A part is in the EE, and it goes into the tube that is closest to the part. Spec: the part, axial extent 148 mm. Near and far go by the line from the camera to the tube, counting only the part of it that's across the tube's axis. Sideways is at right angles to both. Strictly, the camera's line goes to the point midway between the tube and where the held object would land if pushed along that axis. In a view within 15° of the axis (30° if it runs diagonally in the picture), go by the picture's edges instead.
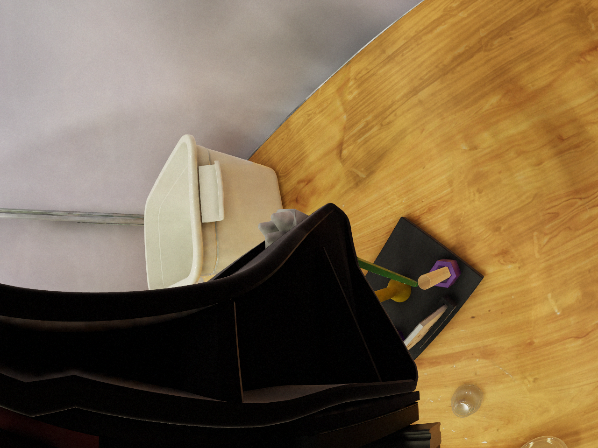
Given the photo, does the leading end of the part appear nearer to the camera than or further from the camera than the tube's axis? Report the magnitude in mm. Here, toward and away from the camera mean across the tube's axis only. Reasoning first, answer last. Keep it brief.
Leading end at (416, 284), tube at (424, 282)
Gap along the axis ≈ 14.5 mm
Pushed straight in, it lands at (422, 281)
Its miss has a component of 1.5 px further from the camera
Scale that way ≈ 1.1 px/mm
Offset = 1.5 / 1.1 = 1.4 mm
Answer: further, 1.4 mm

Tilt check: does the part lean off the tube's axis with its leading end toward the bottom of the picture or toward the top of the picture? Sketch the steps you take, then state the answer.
Leading end at (416, 284)
50 mm back along its center line: (388, 273)
If it were straight, that would be at (387, 295)
The difference has a component of 20.2 px toward the top of the picture
At about 1.55 px/mm, that's 20.2 / 1.55 = 13.0 mm
Its rear end leans asin(13.0 / 50) = 15° that way, so its leading end points toward the bottom of the picture
Answer: down

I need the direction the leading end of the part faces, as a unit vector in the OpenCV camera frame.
[0.71, 0.32, 0.63]
